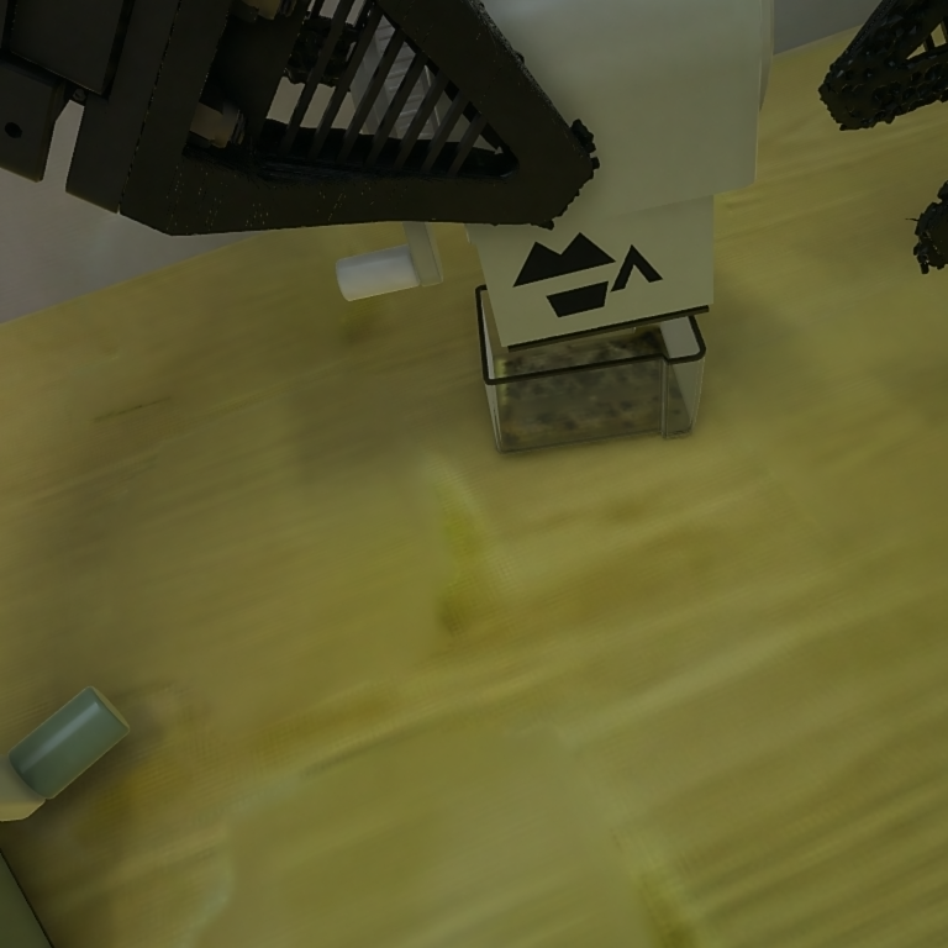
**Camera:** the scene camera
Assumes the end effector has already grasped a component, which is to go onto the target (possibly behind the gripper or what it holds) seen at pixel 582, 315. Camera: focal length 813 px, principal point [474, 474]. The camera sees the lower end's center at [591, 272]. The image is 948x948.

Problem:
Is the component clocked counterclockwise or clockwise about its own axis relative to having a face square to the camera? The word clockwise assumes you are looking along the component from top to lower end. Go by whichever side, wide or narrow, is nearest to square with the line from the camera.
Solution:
counterclockwise
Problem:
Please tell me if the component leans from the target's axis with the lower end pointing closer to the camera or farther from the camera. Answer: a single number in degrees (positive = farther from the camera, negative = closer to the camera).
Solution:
0
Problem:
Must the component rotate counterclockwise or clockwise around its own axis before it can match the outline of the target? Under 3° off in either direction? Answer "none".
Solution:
none
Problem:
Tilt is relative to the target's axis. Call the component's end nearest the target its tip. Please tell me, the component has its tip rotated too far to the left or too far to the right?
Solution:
Too far to the right.
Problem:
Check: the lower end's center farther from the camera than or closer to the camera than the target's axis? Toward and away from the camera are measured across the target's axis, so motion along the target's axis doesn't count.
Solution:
closer
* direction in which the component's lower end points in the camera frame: [0.21, 0.64, 0.73]
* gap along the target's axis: 15.8 mm
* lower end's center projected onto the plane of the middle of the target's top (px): [594, 321]
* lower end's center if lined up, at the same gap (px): [578, 265]
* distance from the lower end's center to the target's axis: 4.5 mm
